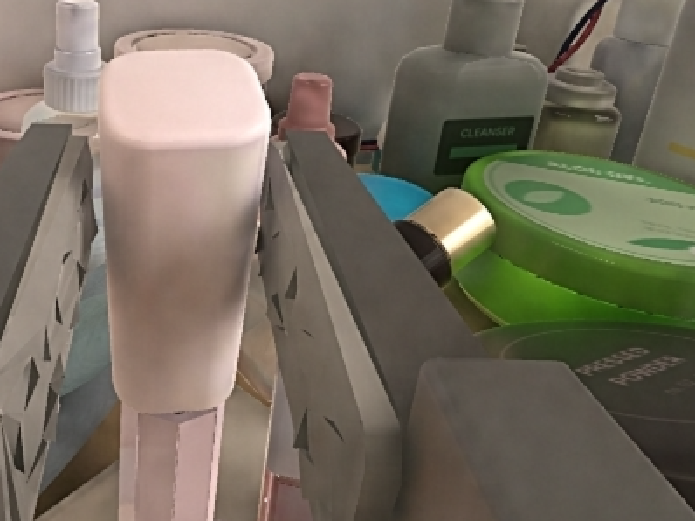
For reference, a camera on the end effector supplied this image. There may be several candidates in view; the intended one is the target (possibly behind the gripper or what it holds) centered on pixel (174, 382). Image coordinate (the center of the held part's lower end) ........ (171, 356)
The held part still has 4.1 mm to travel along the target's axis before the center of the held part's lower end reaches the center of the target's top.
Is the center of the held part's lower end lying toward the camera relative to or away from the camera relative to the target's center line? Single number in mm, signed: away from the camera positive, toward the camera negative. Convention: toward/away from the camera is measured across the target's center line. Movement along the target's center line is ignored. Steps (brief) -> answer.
Lower end at (171, 356), target at (174, 382)
Gap along the axis ≈ 4.1 mm
Pushed straight on, it lands at (170, 380)
Its miss has a component of 1.1 px away from the camera
Scale that way ≈ 5.29 px/mm
Offset = 1.1 / 5.29 = 0.2 mm
So: 0.2

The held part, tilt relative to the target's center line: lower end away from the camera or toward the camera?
away

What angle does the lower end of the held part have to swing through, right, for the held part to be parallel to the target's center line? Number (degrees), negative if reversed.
-1
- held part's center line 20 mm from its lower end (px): (175, 255)
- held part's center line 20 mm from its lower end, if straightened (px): (179, 225)
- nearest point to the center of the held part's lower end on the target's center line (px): (176, 357)
